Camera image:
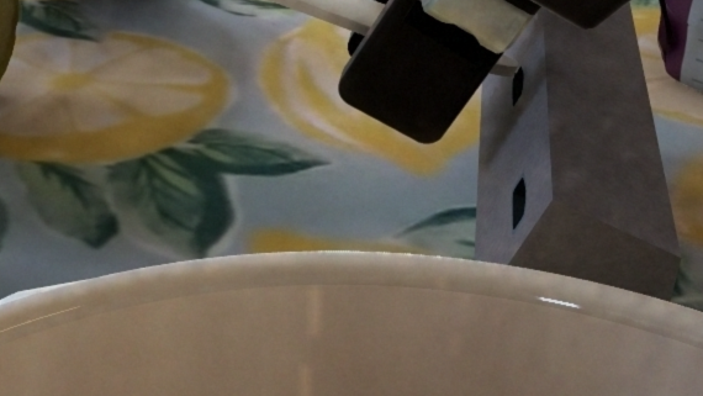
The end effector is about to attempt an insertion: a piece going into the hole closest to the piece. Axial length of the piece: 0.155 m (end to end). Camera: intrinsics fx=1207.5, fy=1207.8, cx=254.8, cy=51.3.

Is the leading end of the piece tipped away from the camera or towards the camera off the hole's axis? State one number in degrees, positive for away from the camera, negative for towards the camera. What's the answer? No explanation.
-3
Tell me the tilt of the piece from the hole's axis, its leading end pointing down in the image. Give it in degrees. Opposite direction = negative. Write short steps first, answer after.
Leading end at x=515, y=69
30 mm back along its center line: x=368, y=14
If it were straight, that would be at x=373, y=4
The difference has a component of 11.6 px down in the image
At about 5.24 px/mm, that's 11.6 / 5.24 = 2.2 mm
Its tail end leans asin(2.2 / 30) = 4° that way, so its leading end points up in the image
So: -4
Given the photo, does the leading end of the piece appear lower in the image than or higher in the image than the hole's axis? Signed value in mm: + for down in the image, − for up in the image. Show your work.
Leading end at x=515, y=69, hole at x=517, y=84
Gap along the axis ≈ 1.9 mm
Pushed straight in, it lands at x=524, y=73
Its miss has a component of 12.7 px up in the image
Scale that way ≈ 5.23 px/mm
Offset = 12.7 / 5.23 = 2.4 mm
So: -2.4
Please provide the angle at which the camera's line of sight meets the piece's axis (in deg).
80°
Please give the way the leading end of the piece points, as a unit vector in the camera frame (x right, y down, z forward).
[0.94, 0.35, -0.03]
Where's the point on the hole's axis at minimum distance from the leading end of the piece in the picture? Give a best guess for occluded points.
x=509, y=80
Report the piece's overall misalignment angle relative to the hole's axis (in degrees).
5°
